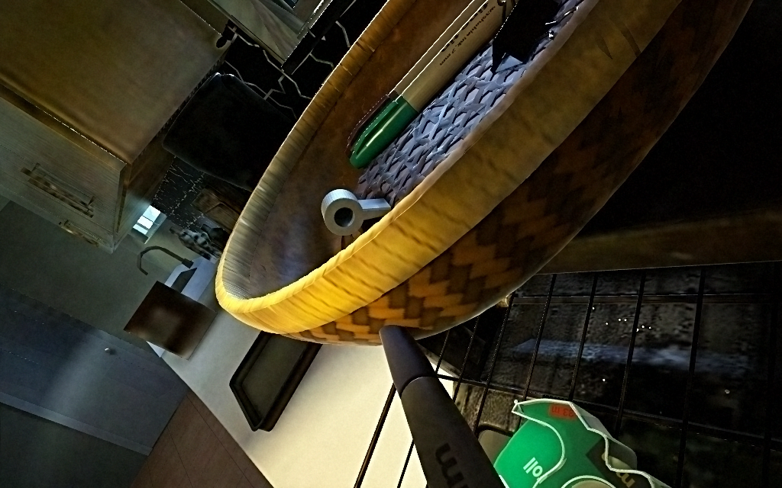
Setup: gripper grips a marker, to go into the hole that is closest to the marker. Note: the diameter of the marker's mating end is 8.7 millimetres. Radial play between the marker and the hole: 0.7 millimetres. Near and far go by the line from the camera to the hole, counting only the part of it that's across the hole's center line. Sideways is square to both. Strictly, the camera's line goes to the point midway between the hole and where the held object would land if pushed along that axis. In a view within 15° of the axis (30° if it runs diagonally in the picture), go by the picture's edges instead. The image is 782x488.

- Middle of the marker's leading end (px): (391,328)
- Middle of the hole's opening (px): (344,217)
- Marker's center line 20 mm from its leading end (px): (414,377)
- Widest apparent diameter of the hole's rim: 21 px
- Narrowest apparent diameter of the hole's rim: 19 px
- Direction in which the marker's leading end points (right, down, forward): [-0.26, -0.39, 0.88]
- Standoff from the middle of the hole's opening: 10.6 cm
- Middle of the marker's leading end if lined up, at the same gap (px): (398,338)
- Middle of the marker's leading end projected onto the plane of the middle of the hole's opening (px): (340,210)

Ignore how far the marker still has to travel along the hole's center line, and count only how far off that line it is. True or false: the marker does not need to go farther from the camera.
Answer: False

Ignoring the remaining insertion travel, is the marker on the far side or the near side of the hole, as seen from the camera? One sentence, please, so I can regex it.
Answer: It is on the near side.

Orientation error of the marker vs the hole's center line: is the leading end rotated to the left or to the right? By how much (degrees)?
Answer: 1.0° left

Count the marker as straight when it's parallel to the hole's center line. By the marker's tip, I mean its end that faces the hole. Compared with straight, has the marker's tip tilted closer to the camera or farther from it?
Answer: Closer to the camera.

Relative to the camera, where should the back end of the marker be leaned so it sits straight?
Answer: Toward the camera
